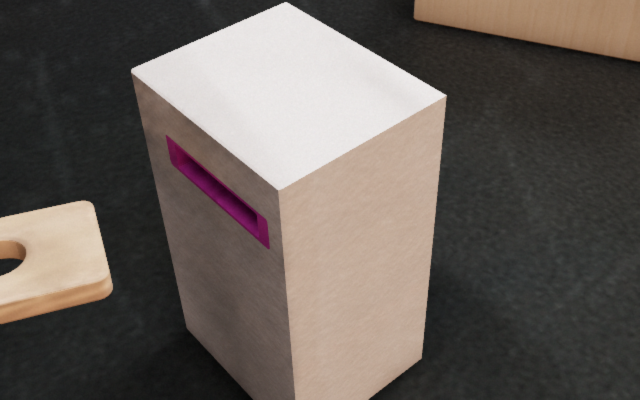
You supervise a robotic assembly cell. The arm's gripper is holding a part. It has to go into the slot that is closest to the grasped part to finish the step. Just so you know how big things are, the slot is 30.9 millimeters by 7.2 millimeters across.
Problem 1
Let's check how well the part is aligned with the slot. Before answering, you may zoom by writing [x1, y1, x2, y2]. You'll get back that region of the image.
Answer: [0, 10, 390, 400]
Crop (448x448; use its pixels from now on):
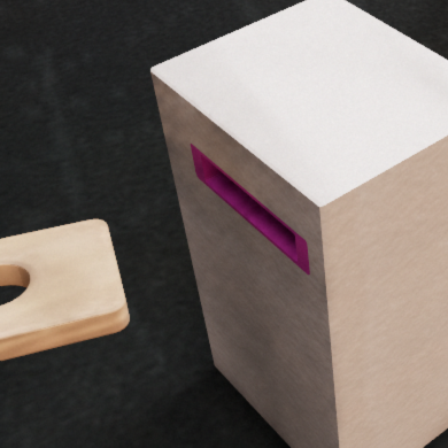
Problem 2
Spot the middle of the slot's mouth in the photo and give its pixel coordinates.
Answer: [247, 206]
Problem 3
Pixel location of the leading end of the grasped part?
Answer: [118, 269]
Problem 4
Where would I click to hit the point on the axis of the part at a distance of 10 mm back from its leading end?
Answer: [62, 282]
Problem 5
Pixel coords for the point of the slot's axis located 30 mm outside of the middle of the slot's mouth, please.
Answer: [106, 283]
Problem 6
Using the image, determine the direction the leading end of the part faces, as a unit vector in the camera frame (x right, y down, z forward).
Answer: [0.93, -0.22, 0.28]
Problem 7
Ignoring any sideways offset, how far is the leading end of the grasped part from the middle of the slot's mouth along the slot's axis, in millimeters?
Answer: 25.8 mm
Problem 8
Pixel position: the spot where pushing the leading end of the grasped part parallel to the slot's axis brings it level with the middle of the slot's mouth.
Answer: [236, 205]
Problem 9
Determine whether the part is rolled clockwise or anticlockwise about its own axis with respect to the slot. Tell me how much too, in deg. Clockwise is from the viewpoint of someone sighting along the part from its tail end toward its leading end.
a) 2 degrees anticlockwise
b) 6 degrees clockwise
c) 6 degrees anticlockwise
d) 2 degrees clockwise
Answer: c
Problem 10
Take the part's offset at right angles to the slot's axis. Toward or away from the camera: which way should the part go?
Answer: Toward the camera
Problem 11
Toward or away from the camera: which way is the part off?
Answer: Away from the camera
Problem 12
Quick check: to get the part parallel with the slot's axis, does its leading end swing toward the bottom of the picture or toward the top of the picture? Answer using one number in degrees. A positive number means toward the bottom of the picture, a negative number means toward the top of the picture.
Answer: -16
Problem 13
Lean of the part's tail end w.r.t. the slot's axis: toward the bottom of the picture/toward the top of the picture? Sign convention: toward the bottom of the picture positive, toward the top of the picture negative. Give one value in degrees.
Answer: -16
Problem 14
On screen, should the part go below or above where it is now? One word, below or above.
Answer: below
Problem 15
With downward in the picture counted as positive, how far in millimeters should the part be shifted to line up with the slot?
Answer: +1.1 mm
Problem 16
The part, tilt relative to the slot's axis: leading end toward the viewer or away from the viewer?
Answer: toward
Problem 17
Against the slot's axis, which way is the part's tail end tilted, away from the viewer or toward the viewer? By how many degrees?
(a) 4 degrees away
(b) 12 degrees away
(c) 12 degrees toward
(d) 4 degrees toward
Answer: b
